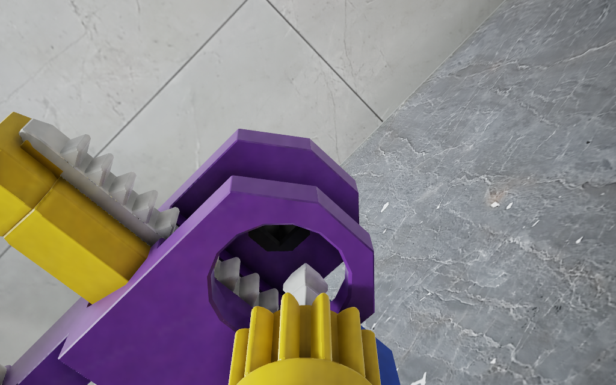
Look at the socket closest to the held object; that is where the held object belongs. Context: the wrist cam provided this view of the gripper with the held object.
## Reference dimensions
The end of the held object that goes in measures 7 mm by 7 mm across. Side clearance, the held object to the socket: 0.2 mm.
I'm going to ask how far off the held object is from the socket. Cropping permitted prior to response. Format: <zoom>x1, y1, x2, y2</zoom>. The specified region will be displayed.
<zoom>200, 175, 410, 385</zoom>
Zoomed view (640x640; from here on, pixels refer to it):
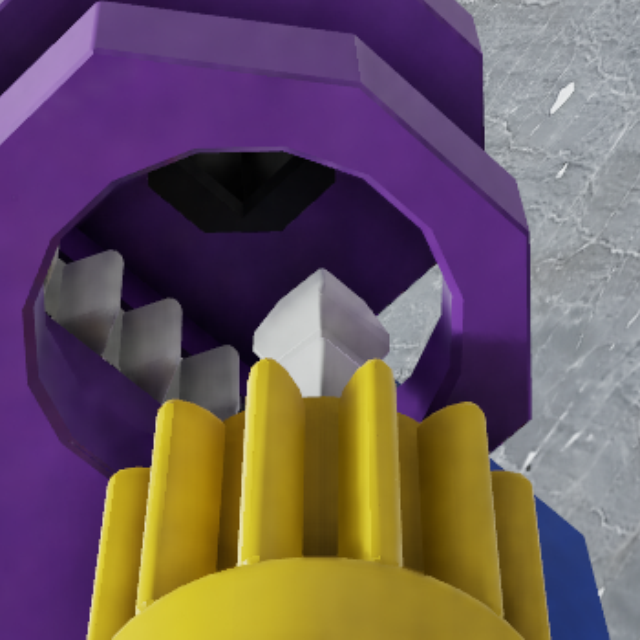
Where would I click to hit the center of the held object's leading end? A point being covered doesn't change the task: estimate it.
(321, 300)
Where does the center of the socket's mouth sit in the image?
(240, 148)
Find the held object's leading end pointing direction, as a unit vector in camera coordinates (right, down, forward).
[0.00, -0.51, 0.86]
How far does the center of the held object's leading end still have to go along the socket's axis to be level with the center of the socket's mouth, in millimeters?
19.6 mm
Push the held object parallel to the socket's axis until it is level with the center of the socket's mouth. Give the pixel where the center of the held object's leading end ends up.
(310, 169)
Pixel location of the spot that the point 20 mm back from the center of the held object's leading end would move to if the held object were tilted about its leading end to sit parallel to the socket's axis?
(336, 470)
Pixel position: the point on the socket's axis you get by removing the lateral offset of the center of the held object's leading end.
(243, 278)
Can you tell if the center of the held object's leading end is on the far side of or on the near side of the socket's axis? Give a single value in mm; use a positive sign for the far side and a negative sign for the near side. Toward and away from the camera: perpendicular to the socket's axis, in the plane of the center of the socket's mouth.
2.3
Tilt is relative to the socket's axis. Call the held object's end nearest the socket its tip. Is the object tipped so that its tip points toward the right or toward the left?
Its tip points toward the right.
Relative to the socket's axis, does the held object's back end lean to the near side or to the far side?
far side
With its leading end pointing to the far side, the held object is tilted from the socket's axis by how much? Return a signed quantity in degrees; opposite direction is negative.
-5
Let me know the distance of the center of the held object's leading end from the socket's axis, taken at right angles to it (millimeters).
5.9 mm
